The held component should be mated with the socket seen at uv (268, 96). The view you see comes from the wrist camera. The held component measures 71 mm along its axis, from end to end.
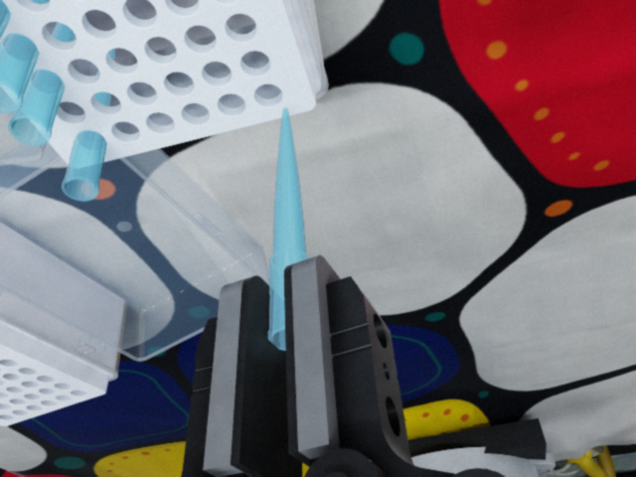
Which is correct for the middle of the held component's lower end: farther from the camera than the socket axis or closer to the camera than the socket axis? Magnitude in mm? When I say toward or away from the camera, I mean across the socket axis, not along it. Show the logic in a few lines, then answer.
Leading end at (285, 109), socket at (268, 96)
Gap along the axis ≈ 3.3 mm
Pushed straight in, it lands at (285, 101)
Its miss has a component of 5.9 px farther from the camera
Scale that way ≈ 2.97 px/mm
Offset = 5.9 / 2.97 = 2.0 mm
Answer: Farther, 2.0 mm

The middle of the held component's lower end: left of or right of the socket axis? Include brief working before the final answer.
Leading end at (285, 109), socket at (268, 96)
Gap along the axis ≈ 3.3 mm
Pushed straight in, it lands at (285, 101)
Its miss has a component of 16.5 px right
Scale that way ≈ 3.67 px/mm
Offset = 16.5 / 3.67 = 4.5 mm
Answer: Right

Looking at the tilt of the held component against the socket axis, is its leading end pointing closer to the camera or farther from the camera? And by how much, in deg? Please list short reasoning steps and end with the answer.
If it were straight, the held component would be seen about 39° from end-on
It's seen about 37° from end-on
Its rear end leans 39 - 37 = 2° closer to the camera, so its leading end points farther from the camera
Answer: Farther, 2°

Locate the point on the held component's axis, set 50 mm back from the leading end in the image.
(289, 253)

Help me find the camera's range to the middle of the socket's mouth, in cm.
16.1 cm

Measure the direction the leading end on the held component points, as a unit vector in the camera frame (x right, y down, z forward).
[-0.05, -0.77, 0.64]

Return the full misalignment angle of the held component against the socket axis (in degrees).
2°
